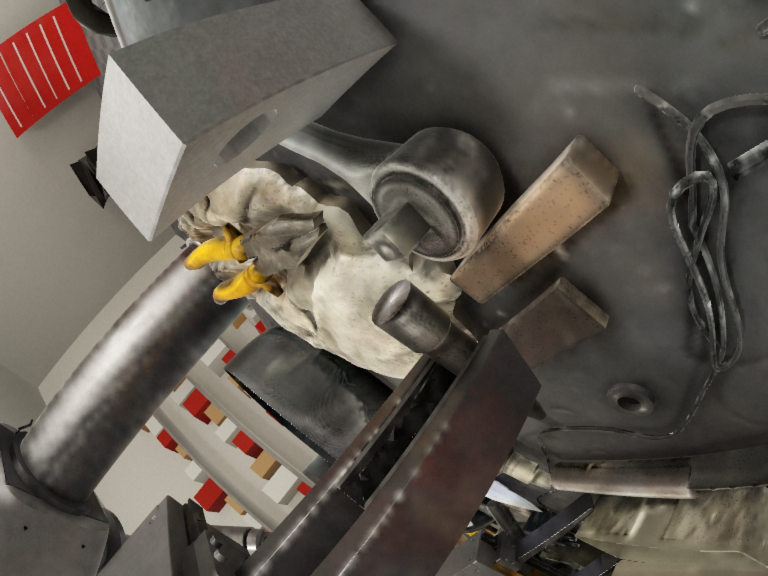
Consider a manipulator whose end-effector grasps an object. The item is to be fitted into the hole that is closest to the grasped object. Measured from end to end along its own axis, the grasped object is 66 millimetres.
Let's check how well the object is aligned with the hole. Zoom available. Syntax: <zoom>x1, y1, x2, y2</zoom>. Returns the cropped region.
<zoom>170, 50, 590, 470</zoom>
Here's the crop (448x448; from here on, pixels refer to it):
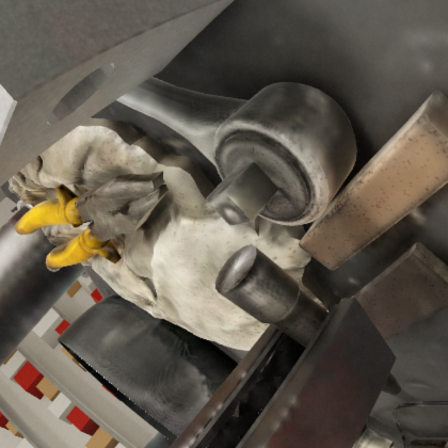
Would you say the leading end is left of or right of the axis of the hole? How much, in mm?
0.1 mm left
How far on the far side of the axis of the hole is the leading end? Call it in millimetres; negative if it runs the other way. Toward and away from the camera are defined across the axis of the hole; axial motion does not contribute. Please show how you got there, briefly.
Leading end at (234, 268), hole at (80, 94)
Gap along the axis ≈ 49.6 mm
Pushed straight in, it lands at (77, 92)
Its miss has a component of 3.6 px closer to the camera
Scale that way ≈ 1.04 px/mm
Offset = 3.6 / 1.04 = 3.5 mm
=> -3.5
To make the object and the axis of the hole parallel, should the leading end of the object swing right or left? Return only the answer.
right
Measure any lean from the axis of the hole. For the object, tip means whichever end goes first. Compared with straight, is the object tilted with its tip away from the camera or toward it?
It's tilted with its tip toward the camera.
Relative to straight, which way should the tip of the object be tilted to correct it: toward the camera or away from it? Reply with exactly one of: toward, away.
away
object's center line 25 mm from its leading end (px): (309, 324)
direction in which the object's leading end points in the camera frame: [-0.74, -0.57, -0.35]
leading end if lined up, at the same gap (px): (231, 263)
